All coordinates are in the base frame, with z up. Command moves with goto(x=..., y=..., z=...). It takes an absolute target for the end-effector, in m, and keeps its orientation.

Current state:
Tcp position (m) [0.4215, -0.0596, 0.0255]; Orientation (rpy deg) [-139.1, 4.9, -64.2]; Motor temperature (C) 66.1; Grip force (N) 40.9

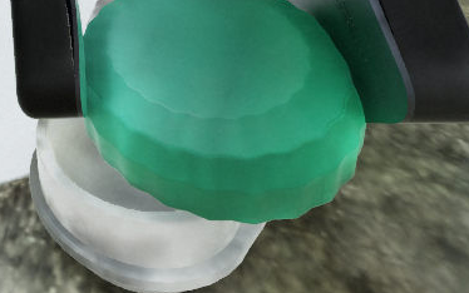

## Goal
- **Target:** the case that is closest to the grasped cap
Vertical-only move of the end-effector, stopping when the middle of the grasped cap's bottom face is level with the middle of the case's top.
goto(x=0.4215, y=-0.0596, z=0.0186)
